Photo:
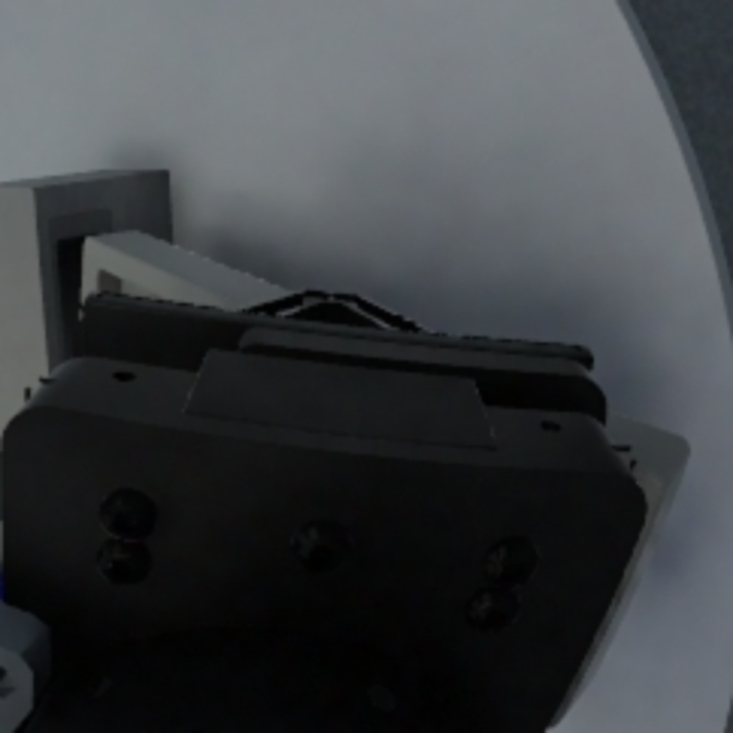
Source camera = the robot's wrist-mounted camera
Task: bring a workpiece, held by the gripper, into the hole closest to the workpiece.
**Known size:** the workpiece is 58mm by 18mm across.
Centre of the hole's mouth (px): (89, 331)
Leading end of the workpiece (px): (103, 325)
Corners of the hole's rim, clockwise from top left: (55, 240), (107, 230), (119, 412), (71, 431)
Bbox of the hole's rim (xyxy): [55, 230, 119, 431]
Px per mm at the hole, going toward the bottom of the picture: 3.2
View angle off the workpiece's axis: 41 degrees
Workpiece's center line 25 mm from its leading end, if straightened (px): (164, 338)
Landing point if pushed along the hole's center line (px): (83, 321)
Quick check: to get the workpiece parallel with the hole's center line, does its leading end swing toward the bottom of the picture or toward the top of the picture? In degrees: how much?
12 degrees down
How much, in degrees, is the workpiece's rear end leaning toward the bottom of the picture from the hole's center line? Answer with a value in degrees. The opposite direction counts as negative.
12
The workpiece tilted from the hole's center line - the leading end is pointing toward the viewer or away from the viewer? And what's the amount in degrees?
3 degrees away
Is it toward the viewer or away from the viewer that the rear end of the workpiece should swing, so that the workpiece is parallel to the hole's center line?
Away
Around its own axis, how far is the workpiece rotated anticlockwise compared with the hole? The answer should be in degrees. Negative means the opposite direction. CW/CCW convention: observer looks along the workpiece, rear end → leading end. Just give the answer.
-1
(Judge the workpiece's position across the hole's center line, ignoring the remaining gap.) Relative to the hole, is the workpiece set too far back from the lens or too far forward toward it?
Too far forward toward the lens, 3 mm.
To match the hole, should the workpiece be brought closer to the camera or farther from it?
Farther
